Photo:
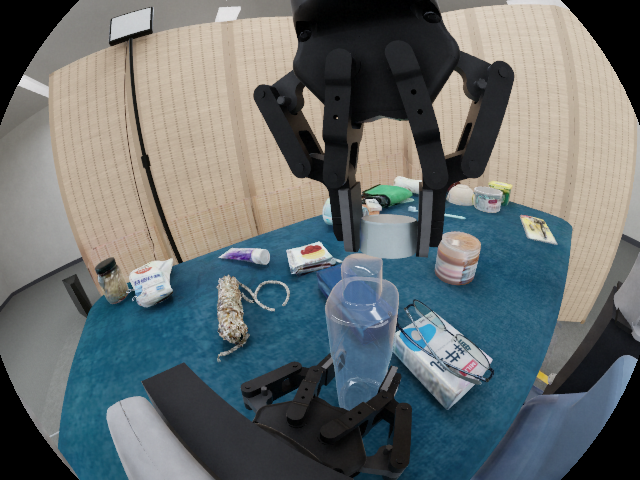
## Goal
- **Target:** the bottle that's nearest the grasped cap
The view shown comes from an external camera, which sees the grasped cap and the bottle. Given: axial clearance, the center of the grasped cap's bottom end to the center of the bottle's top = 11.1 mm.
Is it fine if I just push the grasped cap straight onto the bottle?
No. Swing the grasped cap's upper end 3° to the left and 12° nearer to the camera, pivoting on its bottom. Move the grasped cap 15.9 mm to the left and 2.3 mm further from the camera. Then slide it straight on.
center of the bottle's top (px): (361, 263)
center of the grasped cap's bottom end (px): (387, 249)
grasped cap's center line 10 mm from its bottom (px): (388, 232)
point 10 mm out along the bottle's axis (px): (361, 249)
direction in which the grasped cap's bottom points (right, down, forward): [0.03, 0.97, 0.25]
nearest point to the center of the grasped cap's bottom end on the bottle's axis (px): (361, 247)
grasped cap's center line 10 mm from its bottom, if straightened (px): (388, 233)
